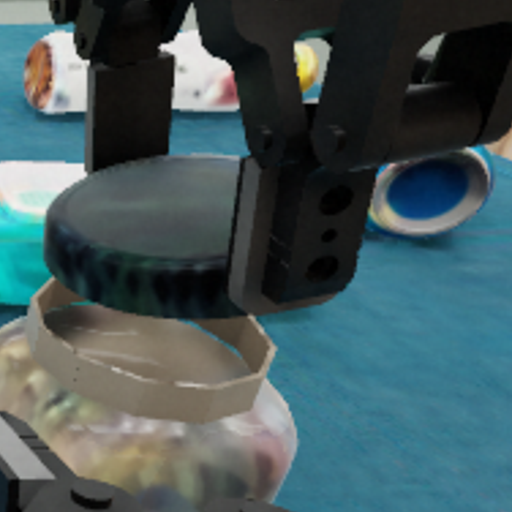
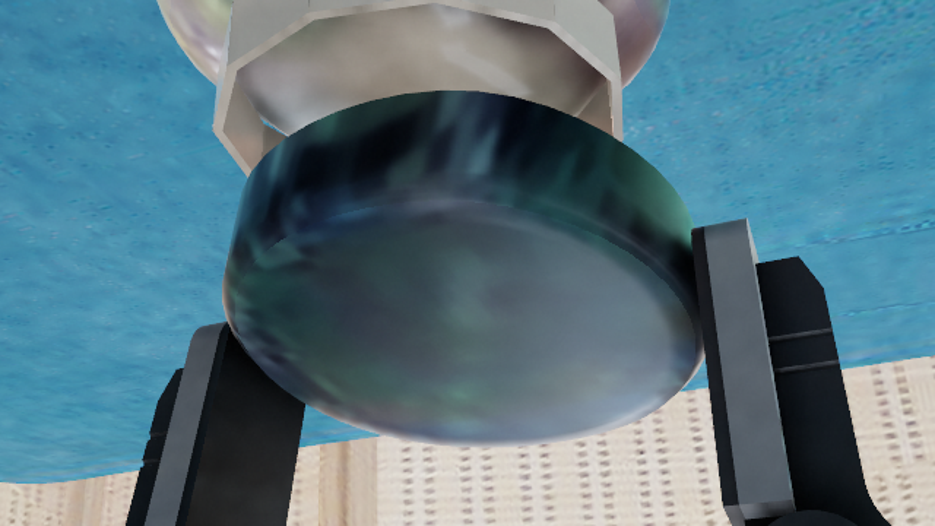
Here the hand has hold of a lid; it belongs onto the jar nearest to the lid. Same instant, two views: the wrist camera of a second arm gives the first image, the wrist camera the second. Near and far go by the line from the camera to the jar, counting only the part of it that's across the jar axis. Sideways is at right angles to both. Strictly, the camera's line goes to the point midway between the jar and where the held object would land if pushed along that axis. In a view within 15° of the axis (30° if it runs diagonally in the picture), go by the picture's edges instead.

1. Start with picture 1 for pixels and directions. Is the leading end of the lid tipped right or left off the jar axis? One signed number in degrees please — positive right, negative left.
8.9
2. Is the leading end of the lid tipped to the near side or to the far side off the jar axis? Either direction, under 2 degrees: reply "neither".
far side
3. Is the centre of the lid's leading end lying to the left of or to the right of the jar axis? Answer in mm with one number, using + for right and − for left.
1
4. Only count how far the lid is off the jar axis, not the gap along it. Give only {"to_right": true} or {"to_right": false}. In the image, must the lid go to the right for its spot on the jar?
{"to_right": false}
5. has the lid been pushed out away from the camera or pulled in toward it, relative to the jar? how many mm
pushed out away from the camera, 7 mm
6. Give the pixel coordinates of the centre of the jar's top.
[147, 321]
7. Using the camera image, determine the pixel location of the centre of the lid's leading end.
[176, 250]
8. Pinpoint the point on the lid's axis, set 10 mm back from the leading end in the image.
[179, 218]
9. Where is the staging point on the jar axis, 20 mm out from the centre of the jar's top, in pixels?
[167, 258]
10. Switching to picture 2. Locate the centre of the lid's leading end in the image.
[470, 261]
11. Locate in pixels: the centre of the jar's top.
[422, 136]
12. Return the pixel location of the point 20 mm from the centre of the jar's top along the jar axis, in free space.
[424, 255]
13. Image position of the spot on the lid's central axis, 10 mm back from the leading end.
[468, 319]
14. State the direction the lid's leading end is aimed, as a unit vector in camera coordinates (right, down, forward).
[0.04, -0.81, 0.58]
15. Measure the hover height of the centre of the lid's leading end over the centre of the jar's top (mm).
20 mm
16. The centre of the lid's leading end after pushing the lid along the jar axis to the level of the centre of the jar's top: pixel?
[466, 145]
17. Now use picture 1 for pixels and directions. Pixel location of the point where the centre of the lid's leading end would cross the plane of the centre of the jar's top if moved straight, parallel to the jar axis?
[157, 311]
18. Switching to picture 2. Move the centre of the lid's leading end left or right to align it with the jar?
left
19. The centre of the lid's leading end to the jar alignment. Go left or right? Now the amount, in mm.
left, 7 mm
